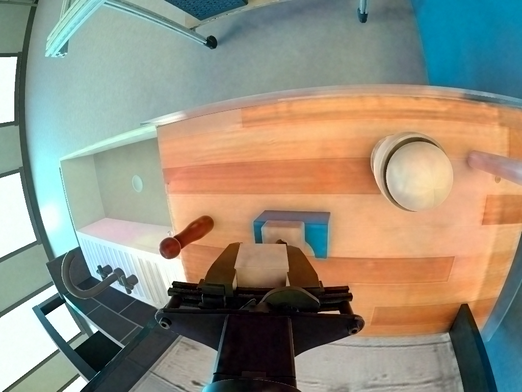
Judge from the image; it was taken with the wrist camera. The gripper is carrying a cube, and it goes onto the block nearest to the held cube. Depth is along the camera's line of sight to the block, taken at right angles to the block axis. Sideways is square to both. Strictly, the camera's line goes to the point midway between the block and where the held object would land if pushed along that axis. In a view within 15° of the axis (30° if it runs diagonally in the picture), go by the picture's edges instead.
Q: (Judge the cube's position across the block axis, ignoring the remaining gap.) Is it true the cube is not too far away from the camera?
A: No

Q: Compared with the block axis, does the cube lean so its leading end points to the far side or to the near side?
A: Far side

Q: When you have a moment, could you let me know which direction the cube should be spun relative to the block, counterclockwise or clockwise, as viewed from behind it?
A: Counterclockwise

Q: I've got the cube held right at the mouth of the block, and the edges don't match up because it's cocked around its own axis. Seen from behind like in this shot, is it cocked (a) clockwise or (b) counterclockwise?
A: a

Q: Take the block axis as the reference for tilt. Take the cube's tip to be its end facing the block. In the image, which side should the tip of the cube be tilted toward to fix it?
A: Right
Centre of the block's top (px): (281,245)
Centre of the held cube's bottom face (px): (262,262)
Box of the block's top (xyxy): [260, 226, 302, 264]
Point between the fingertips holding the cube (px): (263,260)
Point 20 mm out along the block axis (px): (273,259)
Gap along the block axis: 20.0 mm
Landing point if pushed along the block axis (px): (271,248)
